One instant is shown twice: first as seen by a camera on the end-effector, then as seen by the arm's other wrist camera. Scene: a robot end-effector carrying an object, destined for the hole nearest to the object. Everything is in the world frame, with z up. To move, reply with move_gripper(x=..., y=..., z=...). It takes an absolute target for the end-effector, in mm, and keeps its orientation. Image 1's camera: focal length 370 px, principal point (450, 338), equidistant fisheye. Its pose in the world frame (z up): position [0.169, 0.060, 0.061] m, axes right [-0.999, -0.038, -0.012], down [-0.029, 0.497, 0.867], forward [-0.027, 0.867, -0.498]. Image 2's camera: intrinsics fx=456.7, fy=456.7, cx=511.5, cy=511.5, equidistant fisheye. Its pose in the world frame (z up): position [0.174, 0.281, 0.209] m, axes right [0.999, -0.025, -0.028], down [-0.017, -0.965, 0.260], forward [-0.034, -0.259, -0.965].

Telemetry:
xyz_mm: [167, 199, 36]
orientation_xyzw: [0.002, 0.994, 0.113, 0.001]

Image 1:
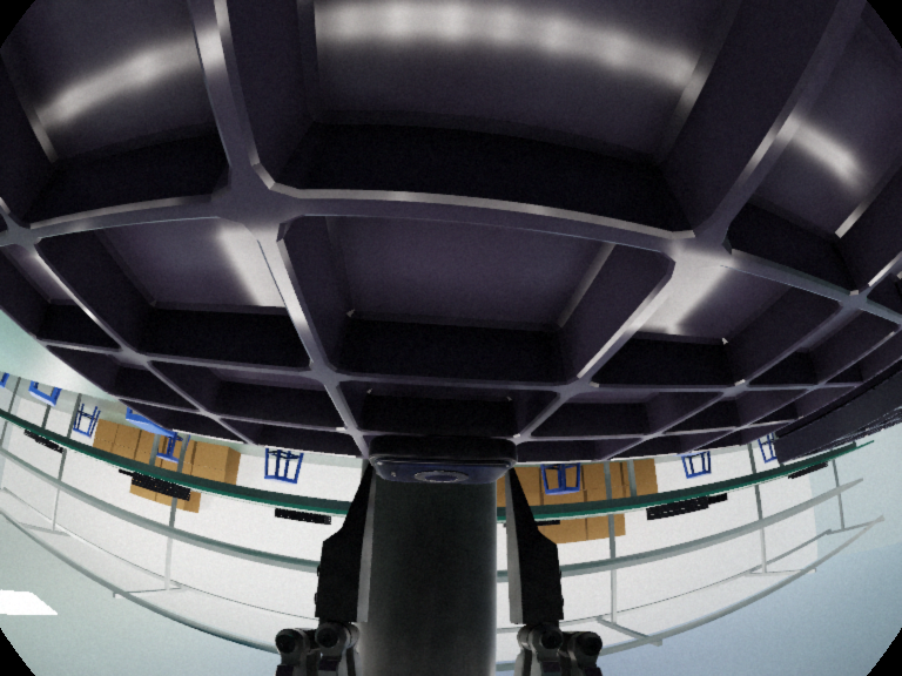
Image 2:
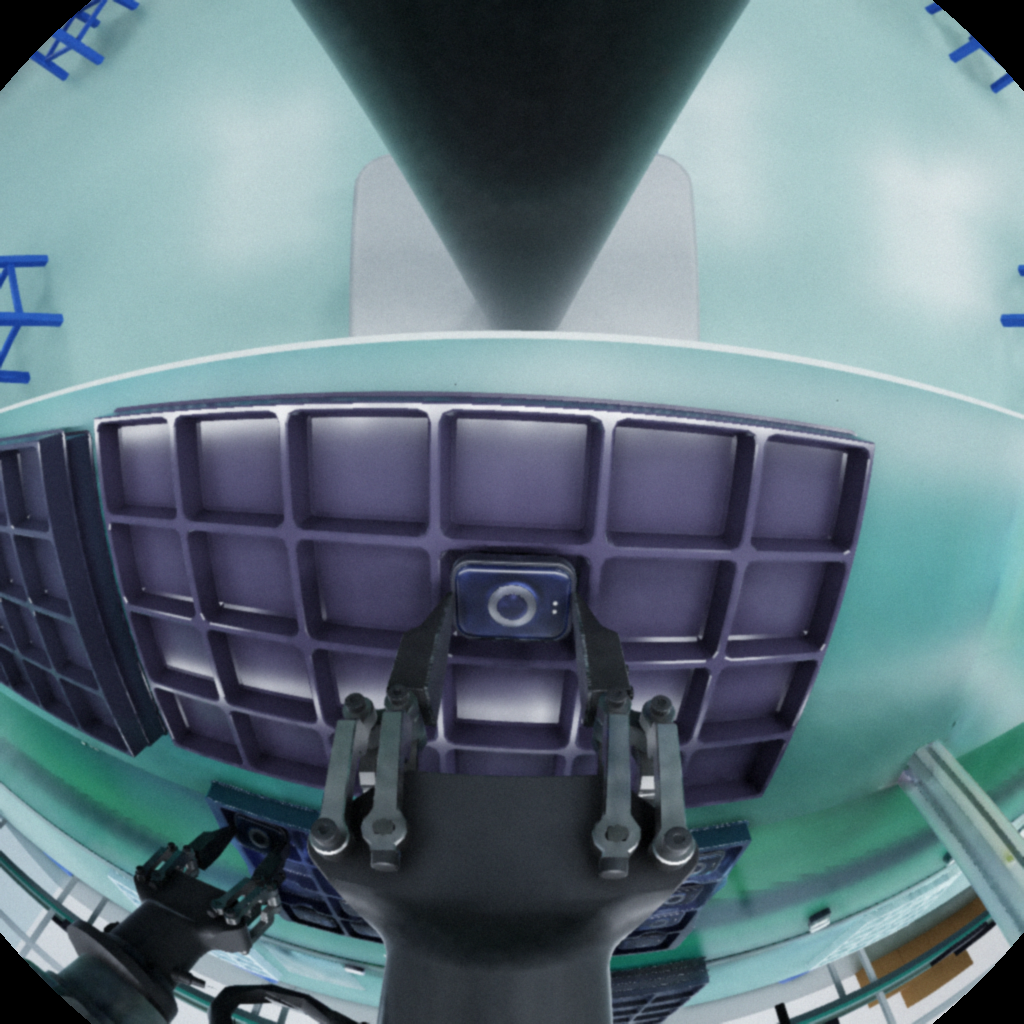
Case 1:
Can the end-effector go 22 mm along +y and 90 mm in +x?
move_gripper(x=257, y=221, z=36)
